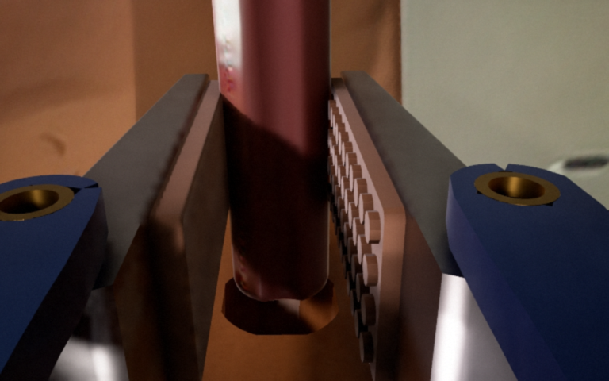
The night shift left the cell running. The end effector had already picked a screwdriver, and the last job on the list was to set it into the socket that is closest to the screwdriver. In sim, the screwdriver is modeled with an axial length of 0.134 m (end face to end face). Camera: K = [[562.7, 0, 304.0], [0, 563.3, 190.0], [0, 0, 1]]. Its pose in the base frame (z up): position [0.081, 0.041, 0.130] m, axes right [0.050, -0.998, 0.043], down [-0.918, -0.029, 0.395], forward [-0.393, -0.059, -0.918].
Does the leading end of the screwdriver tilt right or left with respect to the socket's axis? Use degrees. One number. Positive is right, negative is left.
3.6
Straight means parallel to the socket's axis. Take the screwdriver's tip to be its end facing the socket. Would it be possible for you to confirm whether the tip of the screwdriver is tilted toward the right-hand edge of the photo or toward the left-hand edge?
It is tilted toward the right-hand edge.
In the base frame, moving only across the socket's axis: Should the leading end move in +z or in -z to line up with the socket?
+z
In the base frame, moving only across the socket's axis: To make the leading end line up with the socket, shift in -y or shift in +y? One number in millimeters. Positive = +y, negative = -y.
0.3
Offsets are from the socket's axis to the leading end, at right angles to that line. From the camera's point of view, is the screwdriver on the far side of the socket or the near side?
The far side
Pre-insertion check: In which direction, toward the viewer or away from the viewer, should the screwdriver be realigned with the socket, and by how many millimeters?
Toward the viewer, 5.4 mm
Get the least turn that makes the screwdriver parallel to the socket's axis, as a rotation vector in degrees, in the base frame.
[0, 0, -4]
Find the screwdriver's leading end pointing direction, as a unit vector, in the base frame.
[-1.00, -0.06, 0.00]
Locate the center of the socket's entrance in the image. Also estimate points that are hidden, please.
(281, 297)
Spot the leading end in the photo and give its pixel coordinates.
(282, 278)
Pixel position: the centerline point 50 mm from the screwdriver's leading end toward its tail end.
(273, 7)
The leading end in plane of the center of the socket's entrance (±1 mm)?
Yes
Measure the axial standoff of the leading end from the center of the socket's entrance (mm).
0.7 mm
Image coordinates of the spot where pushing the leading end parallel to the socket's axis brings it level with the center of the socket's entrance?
(282, 281)
